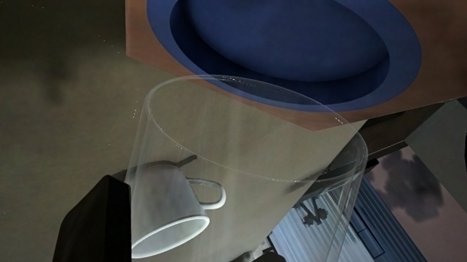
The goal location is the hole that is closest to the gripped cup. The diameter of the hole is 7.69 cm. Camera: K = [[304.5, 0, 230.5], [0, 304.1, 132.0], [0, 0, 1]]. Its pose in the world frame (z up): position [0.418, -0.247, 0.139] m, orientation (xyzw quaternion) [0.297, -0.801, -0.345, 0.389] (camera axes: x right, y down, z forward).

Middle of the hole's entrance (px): (271, 60)
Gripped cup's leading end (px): (250, 141)
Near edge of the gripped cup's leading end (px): (267, 81)
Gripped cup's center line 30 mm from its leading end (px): (226, 227)
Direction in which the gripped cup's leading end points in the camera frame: [0.26, -0.88, 0.40]
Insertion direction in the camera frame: [0.28, -0.93, 0.23]
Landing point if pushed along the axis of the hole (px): (272, 65)
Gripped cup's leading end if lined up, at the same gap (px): (248, 138)
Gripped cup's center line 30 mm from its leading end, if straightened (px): (225, 227)
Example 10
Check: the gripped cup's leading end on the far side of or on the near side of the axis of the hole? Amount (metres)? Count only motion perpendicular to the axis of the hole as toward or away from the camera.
Far side, 0.003 m
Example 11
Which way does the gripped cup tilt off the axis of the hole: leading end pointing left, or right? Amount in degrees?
Left, 1 degree
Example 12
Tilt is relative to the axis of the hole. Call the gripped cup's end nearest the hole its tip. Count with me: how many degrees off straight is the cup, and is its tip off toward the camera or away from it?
11 degrees, away from the camera.
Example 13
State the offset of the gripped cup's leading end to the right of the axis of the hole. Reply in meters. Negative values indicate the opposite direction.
0.001
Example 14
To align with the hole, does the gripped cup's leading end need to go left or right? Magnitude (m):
Left, 0.001 m
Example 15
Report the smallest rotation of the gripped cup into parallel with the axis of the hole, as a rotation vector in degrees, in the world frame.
[-6, -6, 7]
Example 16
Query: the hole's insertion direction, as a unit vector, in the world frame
[-0.14, -0.68, -0.72]
